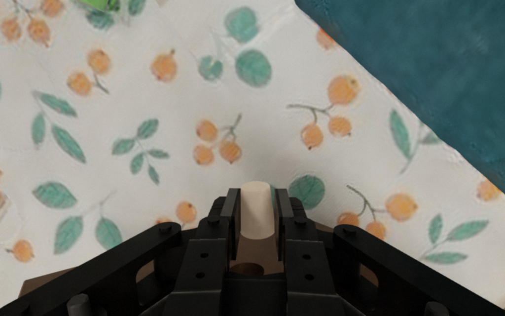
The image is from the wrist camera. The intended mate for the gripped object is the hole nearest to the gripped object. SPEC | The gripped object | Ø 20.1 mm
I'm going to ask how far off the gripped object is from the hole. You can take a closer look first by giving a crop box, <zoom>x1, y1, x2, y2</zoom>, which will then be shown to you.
<zoom>180, 160, 330, 310</zoom>
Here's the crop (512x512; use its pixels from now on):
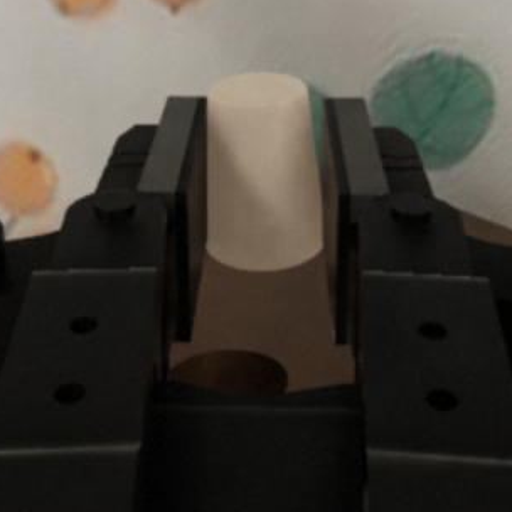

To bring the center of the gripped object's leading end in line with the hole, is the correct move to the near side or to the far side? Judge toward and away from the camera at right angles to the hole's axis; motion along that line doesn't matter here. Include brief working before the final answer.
Leading end at (265, 239), hole at (224, 382)
Gap along the axis ≈ 26.1 mm
Pushed straight in, it lands at (273, 387)
Its miss has a component of 9.0 px to the near side
Scale that way ≈ 3.14 px/mm
Offset = 9.0 / 3.14 = 2.9 mm
So: Far side

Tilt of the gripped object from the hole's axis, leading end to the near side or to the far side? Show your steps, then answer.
Leading end at (265, 239)
20 mm back along its center line: (259, 127)
If it were straight, that would be at (259, 122)
The difference has a component of 4.3 px to the near side
At about 1.64 px/mm, that's 4.3 / 1.64 = 2.6 mm
Its rear end leans asin(2.6 / 20) = 7° that way, so its leading end points to the far side
So: Far side

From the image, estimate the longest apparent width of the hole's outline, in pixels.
129 px

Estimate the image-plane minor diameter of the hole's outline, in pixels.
68 px

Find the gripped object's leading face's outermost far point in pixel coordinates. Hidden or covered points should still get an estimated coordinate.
(262, 210)

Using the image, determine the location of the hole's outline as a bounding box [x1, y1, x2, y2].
[159, 349, 288, 418]

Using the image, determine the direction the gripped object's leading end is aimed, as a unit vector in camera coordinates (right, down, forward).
[0.05, 0.97, 0.26]

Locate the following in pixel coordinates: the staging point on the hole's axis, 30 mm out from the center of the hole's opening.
(214, 214)

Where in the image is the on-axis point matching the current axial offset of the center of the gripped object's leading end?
(215, 236)
